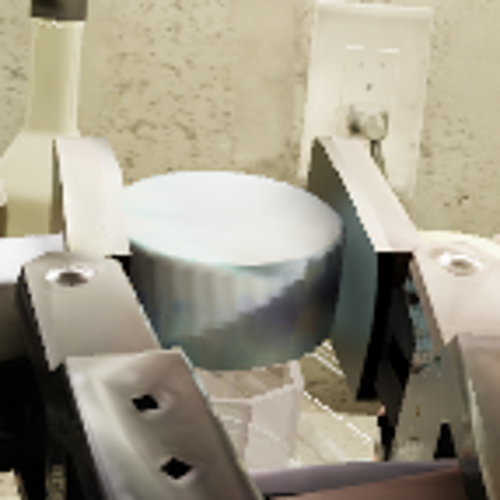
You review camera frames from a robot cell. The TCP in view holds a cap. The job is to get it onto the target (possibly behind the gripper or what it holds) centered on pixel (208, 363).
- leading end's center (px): (214, 310)
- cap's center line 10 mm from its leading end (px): (221, 244)
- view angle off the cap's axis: 62 degrees
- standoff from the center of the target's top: 0.007 m
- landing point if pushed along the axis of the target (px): (208, 357)
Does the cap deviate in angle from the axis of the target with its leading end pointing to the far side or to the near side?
far side
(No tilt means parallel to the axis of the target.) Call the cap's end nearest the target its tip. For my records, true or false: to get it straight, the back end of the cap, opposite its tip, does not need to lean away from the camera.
False
